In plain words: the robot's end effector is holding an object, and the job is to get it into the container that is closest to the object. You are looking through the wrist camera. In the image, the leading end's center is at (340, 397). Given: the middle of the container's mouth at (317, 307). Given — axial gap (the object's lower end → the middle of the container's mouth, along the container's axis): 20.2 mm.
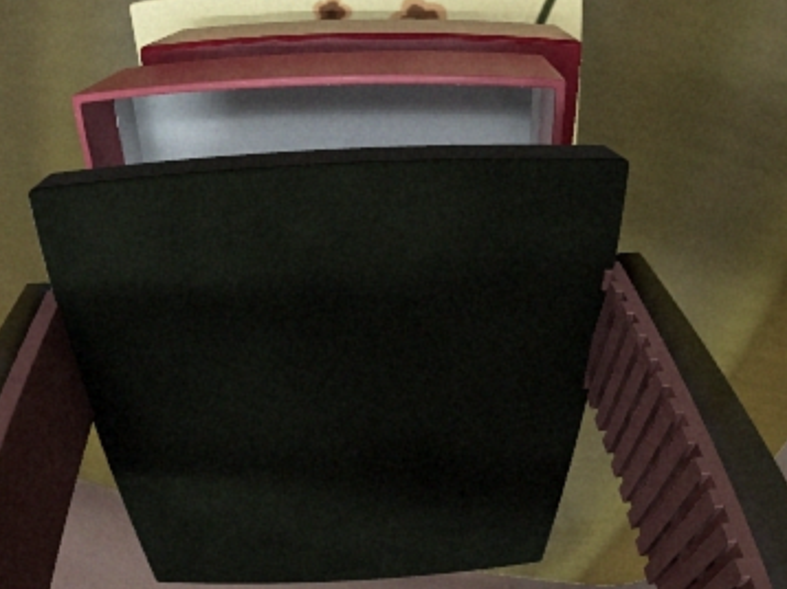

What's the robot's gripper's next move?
Swing the object's rear end 9° left and 6° farther from the camera, pivoting on its leading end. Move the object 7.3 mm left and 1.8 mm closer to the camera. Then guide it straight in.
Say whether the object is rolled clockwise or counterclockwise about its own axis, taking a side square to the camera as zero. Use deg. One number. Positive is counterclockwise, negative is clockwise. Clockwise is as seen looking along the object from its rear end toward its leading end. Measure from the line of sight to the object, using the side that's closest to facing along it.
0
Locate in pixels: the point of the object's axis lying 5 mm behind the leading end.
(341, 417)
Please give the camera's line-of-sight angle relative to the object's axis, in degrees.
38
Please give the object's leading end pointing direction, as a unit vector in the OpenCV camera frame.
[-0.03, -0.48, 0.88]
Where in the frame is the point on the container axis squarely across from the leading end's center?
(296, 378)
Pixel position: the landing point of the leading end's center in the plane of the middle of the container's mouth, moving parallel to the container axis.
(354, 324)
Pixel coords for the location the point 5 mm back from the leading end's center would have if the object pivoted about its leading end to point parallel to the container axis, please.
(335, 419)
